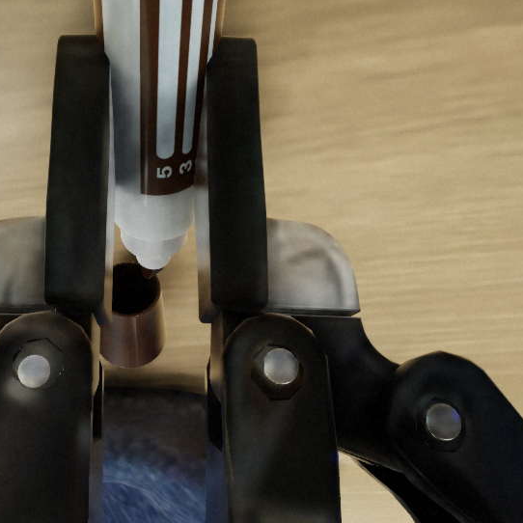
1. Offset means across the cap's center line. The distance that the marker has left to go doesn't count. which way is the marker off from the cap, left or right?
right

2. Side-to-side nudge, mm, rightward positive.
-5.7 mm

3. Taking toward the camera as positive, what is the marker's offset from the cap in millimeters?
10.8 mm

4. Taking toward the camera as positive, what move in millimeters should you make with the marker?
-10.8 mm

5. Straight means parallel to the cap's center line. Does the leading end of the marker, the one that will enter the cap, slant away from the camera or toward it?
toward

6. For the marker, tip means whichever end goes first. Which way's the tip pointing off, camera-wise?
Toward the camera.
